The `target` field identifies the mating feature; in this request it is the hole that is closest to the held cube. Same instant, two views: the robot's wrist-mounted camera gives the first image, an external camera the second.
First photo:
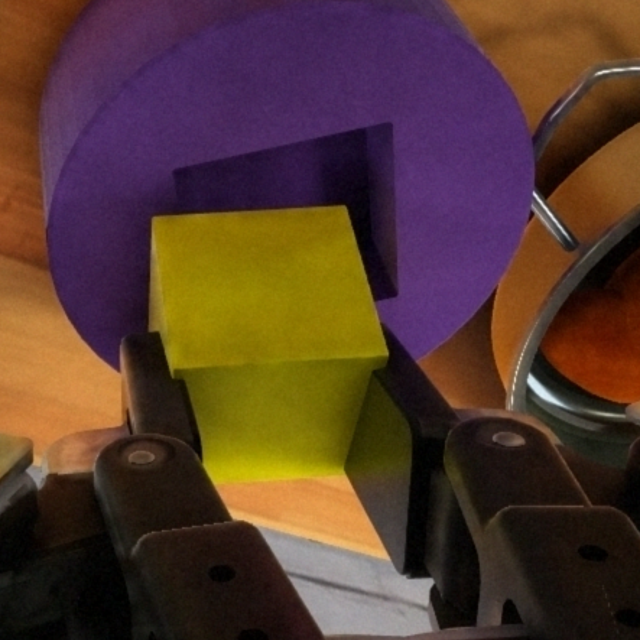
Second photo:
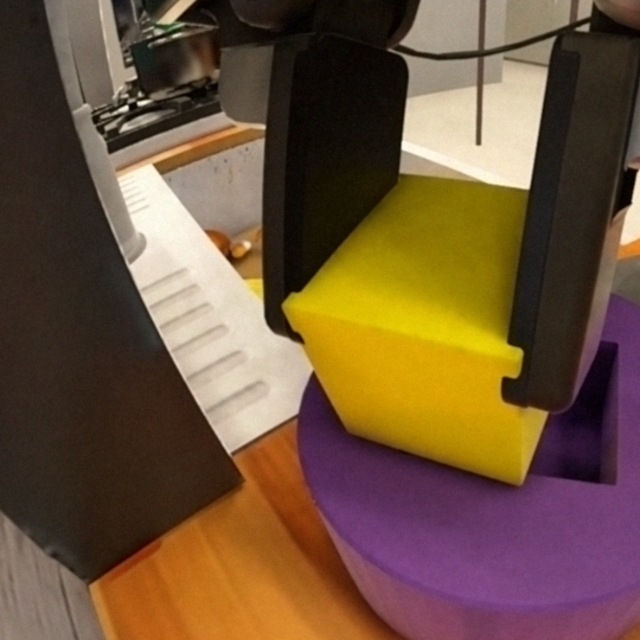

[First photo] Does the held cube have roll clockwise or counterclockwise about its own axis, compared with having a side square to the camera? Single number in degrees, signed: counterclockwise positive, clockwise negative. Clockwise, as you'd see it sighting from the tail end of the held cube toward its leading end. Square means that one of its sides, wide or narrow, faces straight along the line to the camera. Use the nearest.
-12

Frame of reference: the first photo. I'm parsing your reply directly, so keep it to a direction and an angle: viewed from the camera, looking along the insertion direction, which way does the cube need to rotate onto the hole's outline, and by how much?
counterclockwise 10°

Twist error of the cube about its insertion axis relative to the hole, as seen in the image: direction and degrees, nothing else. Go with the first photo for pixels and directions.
clockwise 10°

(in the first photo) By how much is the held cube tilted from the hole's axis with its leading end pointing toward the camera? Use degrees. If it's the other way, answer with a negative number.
+10

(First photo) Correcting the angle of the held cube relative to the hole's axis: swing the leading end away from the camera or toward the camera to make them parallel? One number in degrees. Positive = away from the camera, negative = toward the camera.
+10

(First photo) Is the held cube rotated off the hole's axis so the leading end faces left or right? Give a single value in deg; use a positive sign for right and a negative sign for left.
+4

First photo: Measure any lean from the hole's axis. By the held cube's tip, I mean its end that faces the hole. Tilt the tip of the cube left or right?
Left

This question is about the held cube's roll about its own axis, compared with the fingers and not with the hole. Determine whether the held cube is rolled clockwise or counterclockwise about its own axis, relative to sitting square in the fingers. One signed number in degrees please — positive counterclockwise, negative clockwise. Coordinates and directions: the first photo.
0

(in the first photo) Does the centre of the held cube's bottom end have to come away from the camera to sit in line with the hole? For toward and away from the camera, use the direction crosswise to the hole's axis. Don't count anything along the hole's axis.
No

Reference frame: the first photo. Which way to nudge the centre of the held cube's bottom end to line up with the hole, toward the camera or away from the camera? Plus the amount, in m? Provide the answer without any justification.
Toward, 0.002 m

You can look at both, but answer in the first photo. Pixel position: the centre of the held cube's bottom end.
(241, 277)

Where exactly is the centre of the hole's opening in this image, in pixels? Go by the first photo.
(291, 236)

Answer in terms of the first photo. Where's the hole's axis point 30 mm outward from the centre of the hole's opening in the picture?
(336, 362)

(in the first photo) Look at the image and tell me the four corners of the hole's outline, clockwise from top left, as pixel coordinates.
(171, 169), (392, 121), (398, 297), (202, 337)

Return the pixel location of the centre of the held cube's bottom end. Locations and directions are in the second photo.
(465, 382)

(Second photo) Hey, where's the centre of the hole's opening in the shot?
(522, 391)

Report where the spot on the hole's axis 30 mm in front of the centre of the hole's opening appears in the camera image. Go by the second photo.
(536, 230)

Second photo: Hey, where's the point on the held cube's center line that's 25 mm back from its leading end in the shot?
(446, 264)

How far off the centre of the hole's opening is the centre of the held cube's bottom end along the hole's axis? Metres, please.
0.003 m

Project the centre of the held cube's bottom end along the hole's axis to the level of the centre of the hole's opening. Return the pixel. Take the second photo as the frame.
(465, 397)

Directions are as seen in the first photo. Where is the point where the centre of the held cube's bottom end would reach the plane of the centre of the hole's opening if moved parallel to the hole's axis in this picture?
(237, 264)
